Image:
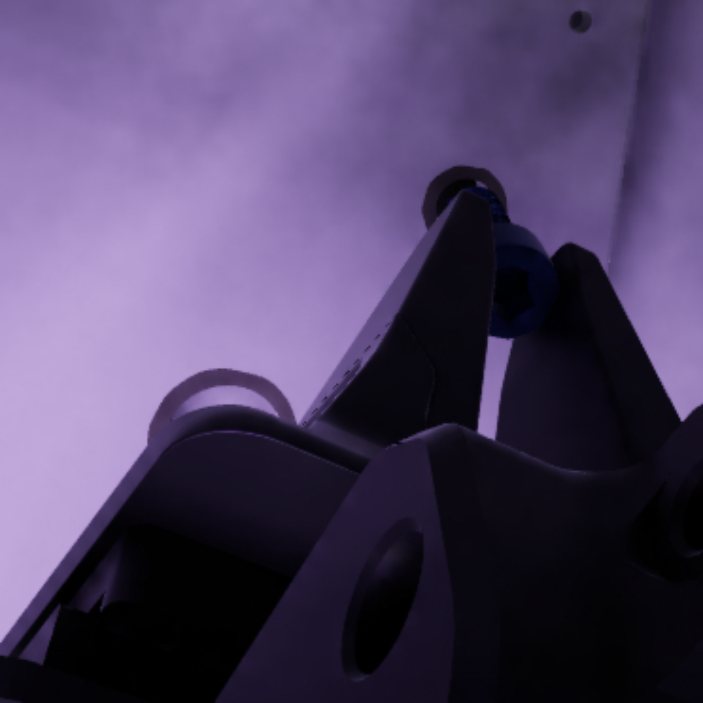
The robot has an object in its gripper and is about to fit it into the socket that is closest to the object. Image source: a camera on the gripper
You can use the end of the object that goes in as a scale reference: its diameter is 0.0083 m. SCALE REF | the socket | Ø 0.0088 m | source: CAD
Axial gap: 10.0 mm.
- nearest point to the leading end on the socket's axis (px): [482, 225]
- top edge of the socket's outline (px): [464, 178]
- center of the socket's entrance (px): [464, 207]
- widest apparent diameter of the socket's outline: 60 px
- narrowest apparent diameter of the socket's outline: 55 px
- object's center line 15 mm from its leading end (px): [489, 251]
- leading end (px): [473, 212]
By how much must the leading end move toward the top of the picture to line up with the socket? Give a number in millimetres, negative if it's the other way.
-2
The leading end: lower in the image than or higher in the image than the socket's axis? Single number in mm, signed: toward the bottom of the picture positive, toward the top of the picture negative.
-2
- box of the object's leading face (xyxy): [444, 184, 502, 239]
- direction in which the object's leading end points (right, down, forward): [-0.13, -0.33, 0.94]
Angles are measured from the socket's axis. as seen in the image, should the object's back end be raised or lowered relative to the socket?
it should be raised.
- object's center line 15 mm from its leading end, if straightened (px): [501, 241]
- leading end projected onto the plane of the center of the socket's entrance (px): [456, 194]
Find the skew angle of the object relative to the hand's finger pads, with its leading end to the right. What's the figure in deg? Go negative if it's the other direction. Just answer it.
2
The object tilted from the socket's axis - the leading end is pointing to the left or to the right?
right
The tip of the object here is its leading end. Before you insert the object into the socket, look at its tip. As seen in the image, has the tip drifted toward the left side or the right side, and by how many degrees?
The right side, 7 degrees
